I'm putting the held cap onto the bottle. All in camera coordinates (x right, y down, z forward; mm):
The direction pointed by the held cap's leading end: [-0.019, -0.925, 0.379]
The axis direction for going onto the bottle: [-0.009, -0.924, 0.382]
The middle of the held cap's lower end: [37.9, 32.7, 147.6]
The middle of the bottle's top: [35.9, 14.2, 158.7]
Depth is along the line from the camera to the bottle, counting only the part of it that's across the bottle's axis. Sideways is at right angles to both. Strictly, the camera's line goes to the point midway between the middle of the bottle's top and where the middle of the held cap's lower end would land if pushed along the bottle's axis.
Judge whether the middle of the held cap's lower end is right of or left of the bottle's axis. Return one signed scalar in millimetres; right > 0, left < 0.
2.5
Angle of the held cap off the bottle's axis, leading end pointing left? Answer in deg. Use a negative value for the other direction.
0.5
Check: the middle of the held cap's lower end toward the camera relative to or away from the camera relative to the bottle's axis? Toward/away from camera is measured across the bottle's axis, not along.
Toward
